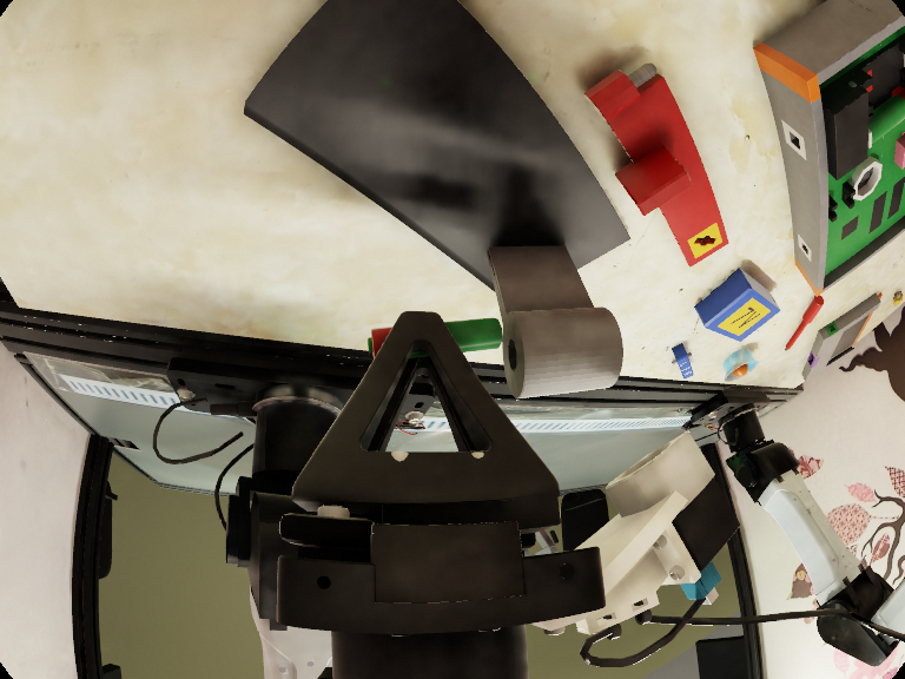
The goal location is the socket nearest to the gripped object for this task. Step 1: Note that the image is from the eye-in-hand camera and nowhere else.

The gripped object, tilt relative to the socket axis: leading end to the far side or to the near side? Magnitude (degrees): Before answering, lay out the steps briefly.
If it were straight, the gripped object would be seen about 78° from end-on
It's seen about 69° from end-on
Its tail end leans 78 - 69 = 9° to the near side, so its leading end points to the far side
So: Far side, 9°
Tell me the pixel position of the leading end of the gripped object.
[497, 332]
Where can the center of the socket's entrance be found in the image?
[512, 355]
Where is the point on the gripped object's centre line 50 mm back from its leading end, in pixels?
[372, 345]
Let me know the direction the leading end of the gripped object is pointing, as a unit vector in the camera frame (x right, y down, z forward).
[0.97, -0.10, 0.24]
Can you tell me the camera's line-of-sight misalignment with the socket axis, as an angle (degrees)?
76°
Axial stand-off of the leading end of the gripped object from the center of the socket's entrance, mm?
5.6 mm
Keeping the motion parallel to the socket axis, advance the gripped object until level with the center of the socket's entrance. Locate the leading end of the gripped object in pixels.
[510, 331]
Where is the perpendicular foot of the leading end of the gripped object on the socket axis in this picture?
[499, 356]
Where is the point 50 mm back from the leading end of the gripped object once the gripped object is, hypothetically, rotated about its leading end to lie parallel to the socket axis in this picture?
[373, 341]
